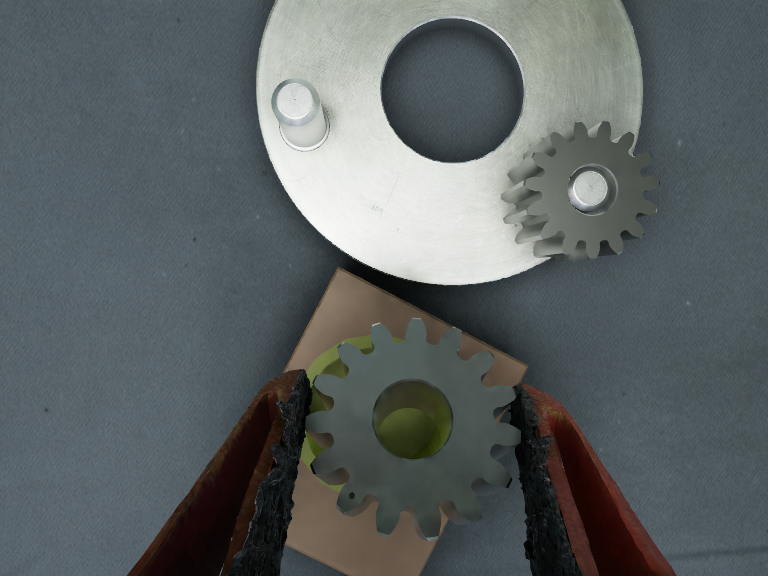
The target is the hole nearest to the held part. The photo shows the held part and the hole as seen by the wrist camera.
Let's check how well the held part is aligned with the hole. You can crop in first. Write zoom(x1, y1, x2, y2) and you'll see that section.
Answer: zoom(170, 166, 580, 576)
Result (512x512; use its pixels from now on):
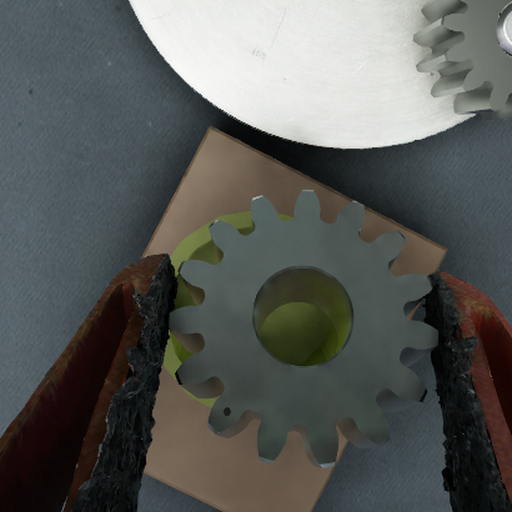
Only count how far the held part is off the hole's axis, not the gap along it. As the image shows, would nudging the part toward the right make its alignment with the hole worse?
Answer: Yes
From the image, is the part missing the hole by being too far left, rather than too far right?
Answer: No
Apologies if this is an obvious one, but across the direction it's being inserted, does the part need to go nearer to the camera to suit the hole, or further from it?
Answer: further
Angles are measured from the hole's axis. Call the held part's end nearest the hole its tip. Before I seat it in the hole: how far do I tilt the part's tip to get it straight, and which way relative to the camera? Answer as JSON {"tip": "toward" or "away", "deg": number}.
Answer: {"tip": "toward", "deg": 28}
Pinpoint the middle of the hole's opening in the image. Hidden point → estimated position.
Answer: [256, 314]
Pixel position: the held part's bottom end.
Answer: [298, 341]
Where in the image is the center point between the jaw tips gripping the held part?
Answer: [301, 292]
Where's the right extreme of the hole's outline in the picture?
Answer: [343, 296]
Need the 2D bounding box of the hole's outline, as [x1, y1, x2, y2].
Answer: [167, 227, 344, 402]
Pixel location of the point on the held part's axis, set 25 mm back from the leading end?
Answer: [303, 315]
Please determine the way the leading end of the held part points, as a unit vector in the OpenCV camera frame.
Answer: [0.02, 0.44, 0.90]
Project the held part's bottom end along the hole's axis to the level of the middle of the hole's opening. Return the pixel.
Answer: [282, 289]
